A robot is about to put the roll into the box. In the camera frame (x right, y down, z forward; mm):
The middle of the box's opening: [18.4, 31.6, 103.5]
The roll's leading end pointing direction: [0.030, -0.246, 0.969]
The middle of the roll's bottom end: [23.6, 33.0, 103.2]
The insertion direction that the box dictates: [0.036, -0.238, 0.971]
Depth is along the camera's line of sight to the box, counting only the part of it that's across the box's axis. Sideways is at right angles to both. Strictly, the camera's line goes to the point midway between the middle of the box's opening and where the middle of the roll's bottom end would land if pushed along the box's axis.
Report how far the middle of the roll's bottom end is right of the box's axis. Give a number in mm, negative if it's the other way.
4.6

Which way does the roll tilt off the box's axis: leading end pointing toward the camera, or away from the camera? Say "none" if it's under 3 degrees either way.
none

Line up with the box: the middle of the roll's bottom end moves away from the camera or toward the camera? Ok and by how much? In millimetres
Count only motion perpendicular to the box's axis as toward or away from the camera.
2.8 mm toward
